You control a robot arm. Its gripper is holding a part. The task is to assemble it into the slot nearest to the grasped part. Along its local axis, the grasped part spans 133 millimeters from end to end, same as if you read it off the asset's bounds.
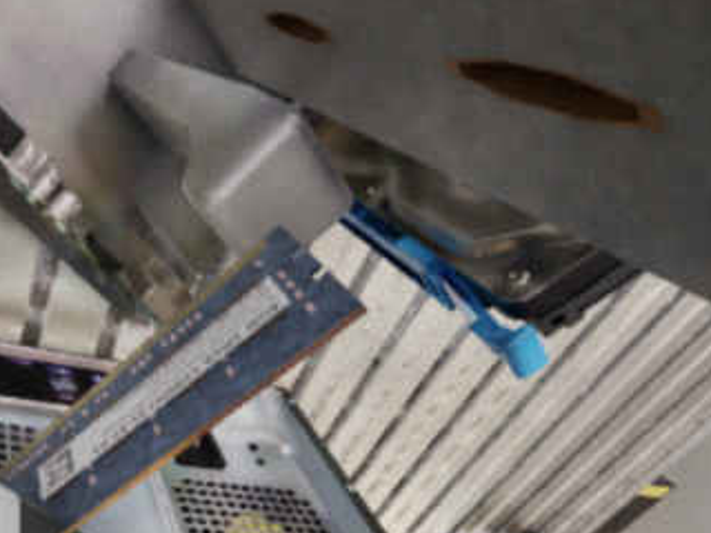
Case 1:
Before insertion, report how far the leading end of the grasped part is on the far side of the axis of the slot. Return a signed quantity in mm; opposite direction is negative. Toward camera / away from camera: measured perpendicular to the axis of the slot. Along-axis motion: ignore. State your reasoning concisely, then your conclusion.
Leading end at (318, 262), slot at (534, 87)
Gap along the axis ≈ 33.7 mm
Pushed straight in, it lands at (539, 78)
Its miss has a component of 9.8 px to the near side
Scale that way ≈ 4.04 px/mm
Offset = 9.8 / 4.04 = 2.4 mm
So: -2.4
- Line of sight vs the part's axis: 86°
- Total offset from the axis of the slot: 2.5 mm
